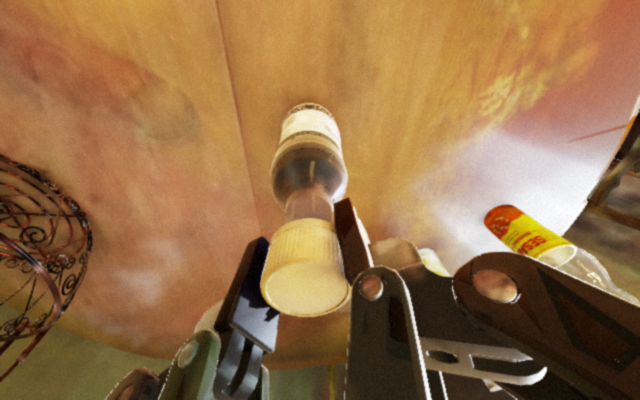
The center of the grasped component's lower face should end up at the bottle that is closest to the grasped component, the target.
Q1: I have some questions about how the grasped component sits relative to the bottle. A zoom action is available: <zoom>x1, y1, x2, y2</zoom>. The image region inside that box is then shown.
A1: <zoom>210, 170, 360, 320</zoom>
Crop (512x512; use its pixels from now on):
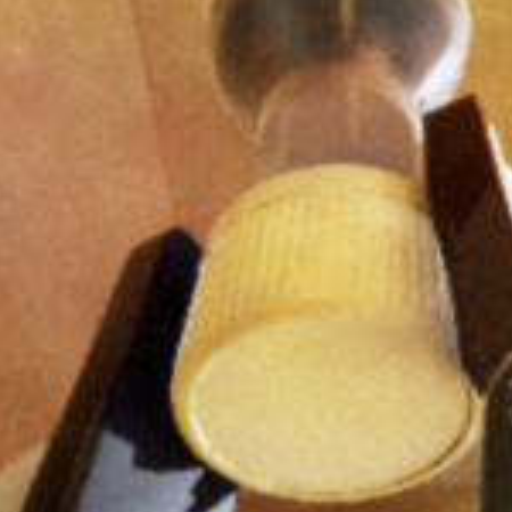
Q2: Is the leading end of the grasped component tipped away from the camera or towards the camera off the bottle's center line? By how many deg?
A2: 1° away
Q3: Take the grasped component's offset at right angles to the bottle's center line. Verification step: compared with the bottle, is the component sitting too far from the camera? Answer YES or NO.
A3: NO
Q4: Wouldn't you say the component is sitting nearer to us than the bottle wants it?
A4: Yes
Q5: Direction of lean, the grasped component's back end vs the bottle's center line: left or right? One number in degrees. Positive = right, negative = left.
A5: -1
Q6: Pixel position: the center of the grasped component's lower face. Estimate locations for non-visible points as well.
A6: (339, 273)
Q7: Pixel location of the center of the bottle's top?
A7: (349, 221)
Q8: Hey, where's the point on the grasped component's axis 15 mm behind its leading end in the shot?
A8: (338, 375)
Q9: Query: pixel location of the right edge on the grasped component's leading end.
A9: (472, 269)
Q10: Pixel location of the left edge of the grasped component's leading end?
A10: (203, 276)
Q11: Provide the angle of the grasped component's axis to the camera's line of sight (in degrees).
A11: 45
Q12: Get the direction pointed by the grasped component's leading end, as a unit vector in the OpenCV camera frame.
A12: [-0.04, -0.51, 0.86]
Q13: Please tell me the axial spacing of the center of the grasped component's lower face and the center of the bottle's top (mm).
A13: 11.7
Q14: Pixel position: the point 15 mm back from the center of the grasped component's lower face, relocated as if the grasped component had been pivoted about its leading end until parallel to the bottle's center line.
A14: (340, 377)
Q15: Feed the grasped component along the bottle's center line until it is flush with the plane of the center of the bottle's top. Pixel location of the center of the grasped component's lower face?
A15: (338, 210)
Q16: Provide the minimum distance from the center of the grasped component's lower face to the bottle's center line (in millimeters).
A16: 2.5
